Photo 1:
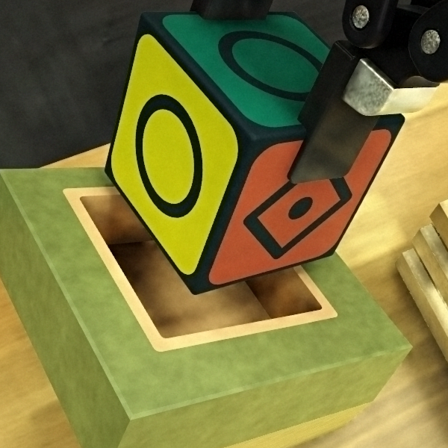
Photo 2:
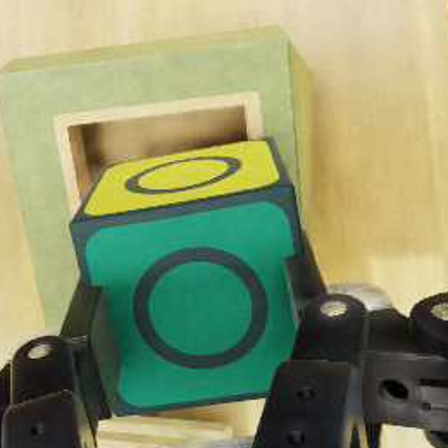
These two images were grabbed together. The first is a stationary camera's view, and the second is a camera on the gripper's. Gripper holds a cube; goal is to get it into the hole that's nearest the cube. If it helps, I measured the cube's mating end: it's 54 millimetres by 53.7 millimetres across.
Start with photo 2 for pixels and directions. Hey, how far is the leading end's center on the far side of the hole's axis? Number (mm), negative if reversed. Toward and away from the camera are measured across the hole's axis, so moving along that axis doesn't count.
+8.1
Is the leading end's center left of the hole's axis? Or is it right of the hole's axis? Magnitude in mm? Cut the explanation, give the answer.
right, 11.2 mm
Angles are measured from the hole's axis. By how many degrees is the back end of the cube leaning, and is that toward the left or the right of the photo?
2°, toward the left.
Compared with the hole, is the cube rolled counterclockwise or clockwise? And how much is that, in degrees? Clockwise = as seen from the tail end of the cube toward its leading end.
counterclockwise, 4°
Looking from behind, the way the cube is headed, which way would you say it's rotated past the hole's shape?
Counterclockwise.
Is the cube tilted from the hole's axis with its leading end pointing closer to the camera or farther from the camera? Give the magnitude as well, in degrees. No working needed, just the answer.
farther, 5°
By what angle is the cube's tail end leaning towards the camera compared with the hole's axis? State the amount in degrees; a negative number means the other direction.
+5
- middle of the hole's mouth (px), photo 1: (203, 253)
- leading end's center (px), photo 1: (220, 214)
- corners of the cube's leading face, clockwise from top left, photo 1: (101, 171), (241, 149), (334, 257), (192, 298)
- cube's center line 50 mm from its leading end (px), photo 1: (271, 77)
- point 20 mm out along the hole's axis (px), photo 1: (226, 202)
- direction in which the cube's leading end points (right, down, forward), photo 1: [-0.33, 0.69, 0.64]
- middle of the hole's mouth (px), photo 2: (167, 199)
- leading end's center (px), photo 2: (202, 230)
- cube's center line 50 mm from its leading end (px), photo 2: (198, 300)
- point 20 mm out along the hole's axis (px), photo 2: (165, 225)
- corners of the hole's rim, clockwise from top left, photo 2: (65, 125), (248, 104), (263, 268), (95, 284)
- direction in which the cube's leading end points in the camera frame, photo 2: [0.09, -0.23, 0.97]
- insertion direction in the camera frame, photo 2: [0.05, -0.32, 0.95]
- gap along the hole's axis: 5.8 mm
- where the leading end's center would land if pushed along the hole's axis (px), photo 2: (202, 223)
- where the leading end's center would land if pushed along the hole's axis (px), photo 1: (213, 229)
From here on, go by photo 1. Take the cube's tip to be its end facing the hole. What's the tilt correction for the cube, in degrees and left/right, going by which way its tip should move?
3° left
